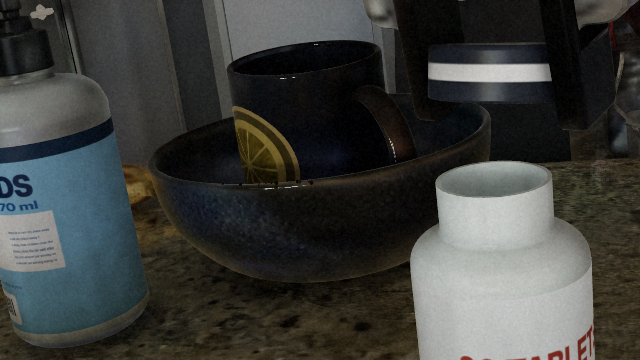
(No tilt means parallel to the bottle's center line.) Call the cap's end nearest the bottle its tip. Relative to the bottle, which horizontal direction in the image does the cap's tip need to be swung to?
Right
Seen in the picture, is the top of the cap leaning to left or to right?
right
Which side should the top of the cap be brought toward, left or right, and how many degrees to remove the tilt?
Left, 5°
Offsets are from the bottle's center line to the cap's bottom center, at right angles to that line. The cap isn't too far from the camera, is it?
Yes, it is.
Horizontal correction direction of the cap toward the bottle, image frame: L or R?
L
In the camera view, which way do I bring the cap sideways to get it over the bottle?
To the left
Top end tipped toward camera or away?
away
